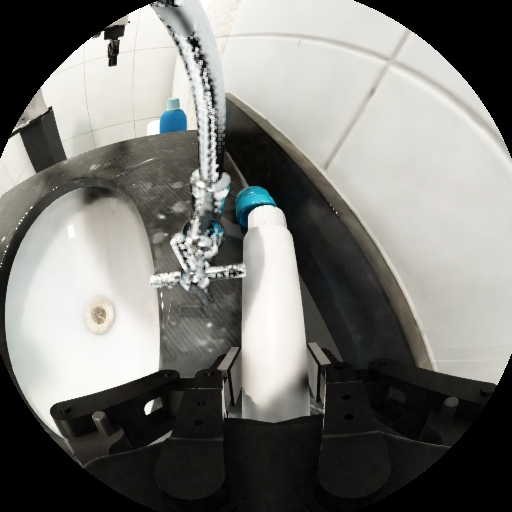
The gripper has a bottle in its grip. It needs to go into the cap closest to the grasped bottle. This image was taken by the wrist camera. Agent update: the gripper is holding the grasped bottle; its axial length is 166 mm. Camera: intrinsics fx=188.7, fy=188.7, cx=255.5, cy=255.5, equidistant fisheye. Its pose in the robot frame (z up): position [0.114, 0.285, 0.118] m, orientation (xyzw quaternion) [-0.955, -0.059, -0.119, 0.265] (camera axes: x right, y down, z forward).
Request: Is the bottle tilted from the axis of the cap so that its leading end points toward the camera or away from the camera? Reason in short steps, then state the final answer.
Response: Leading end at (266, 218)
50 mm back along its center line: (269, 267)
If it were straight, that would be at (283, 268)
The difference has a component of 3.7 px toward the camera
At about 0.47 px/mm, that's 3.7 / 0.47 = 7.9 mm
Its rear end leans asin(7.9 / 50) = 9° that way, so its leading end points away from the camera
Answer: Away

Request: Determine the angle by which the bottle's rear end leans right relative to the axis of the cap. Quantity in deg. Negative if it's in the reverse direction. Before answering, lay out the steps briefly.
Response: Leading end at (266, 218)
50 mm back along its center line: (269, 267)
If it were straight, that would be at (283, 268)
The difference has a component of 12.7 px left
At about 1.32 px/mm, that's 12.7 / 1.32 = 9.6 mm
Its rear end leans asin(9.6 / 50) = 11° that way, so its leading end points right
Answer: -11

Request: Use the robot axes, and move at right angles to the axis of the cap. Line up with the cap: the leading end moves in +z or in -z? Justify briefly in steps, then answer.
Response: Move right ≈ -6.5 mm, along [0.84, 0.26, 0.48]
Move away from the camera ≈ 2.9 mm, along [0.46, 0.14, -0.88]
z: -6.5 × 0.48 + 2.9 × -0.88 = -5.7 mm
Answer: -z

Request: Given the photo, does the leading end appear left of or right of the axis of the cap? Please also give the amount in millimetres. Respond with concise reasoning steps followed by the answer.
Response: Leading end at (266, 218), cap at (258, 216)
Gap along the axis ≈ 7.5 mm
Pushed straight in, it lands at (264, 212)
Its miss has a component of 7.0 px right
Scale that way ≈ 1.08 px/mm
Offset = 7.0 / 1.08 = 6.5 mm
Answer: Right, 6.5 mm

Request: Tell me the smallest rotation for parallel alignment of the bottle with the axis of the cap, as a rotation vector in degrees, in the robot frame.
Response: [3, 1, 14]

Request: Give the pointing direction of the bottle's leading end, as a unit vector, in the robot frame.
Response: [-0.06, 1.00, -0.05]
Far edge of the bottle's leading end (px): (269, 230)
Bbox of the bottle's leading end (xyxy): [248, 205, 284, 230]
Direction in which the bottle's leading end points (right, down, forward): [-0.02, -0.84, 0.55]
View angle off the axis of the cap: 53°
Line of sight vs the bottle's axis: 46°
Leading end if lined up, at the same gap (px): (260, 222)
